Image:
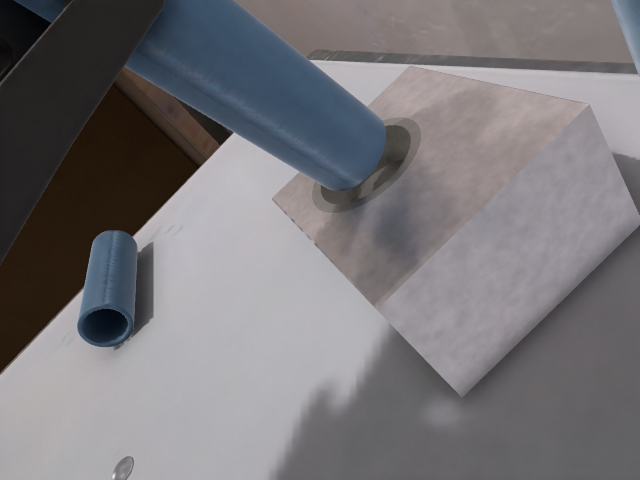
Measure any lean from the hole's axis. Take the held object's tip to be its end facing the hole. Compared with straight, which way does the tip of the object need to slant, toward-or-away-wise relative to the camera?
Toward the camera
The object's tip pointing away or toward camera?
away
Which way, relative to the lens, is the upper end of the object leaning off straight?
Toward the lens
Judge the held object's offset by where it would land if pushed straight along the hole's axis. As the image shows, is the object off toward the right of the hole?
No
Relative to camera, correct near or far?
Far
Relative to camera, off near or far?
Near
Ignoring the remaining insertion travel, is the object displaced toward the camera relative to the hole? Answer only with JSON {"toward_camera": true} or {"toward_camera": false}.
{"toward_camera": true}
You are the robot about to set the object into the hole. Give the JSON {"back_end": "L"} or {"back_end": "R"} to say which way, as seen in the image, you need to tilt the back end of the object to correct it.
{"back_end": "R"}
